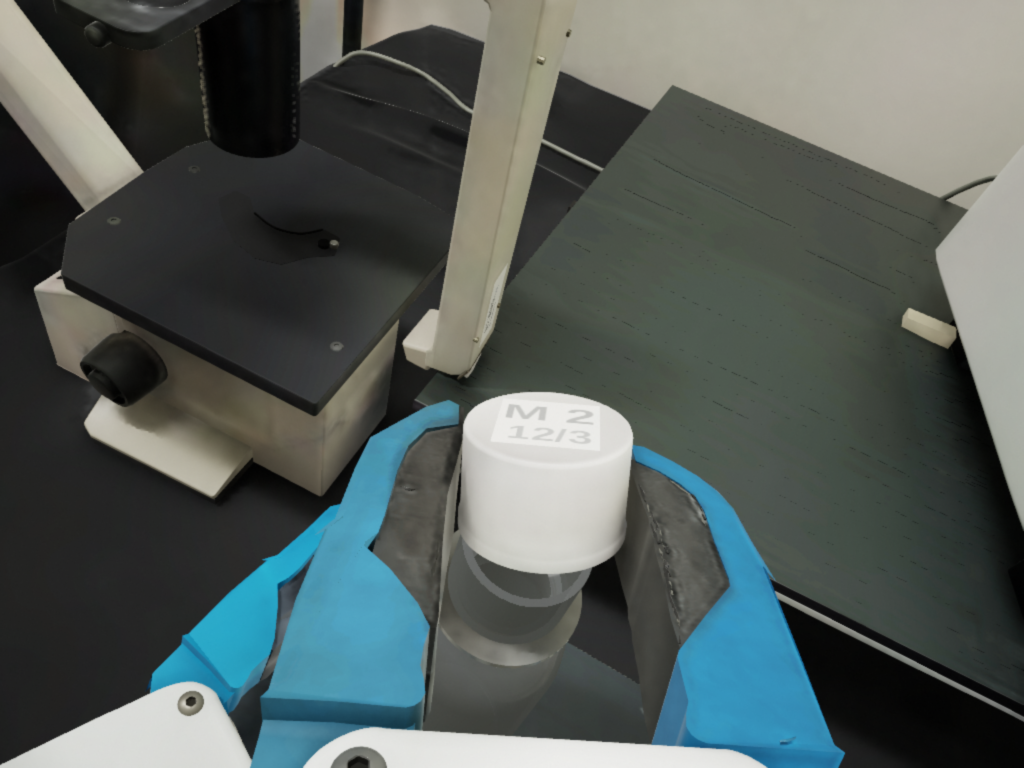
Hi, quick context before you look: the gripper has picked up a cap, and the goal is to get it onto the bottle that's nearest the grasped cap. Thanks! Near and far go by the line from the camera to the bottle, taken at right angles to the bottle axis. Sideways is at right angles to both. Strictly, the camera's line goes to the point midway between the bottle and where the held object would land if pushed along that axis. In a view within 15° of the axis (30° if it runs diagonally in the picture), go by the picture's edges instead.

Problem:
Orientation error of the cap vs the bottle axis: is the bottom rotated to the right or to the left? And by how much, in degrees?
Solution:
18.9 degrees right
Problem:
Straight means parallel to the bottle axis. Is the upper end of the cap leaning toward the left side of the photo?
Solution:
Yes
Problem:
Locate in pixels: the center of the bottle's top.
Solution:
(528, 542)
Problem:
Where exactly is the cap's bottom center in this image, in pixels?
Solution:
(541, 521)
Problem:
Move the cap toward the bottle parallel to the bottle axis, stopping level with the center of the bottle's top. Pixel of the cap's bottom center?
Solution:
(530, 543)
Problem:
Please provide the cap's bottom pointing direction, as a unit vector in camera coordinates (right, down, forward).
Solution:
[-0.04, 0.92, 0.38]
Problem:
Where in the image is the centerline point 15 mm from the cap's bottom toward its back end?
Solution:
(545, 468)
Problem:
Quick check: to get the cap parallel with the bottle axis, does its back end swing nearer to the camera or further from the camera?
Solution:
Nearer
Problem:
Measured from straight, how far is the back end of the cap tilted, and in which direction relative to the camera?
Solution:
21.5°, away from the camera
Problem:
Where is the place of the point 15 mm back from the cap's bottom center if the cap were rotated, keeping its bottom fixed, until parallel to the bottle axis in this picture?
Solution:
(557, 489)
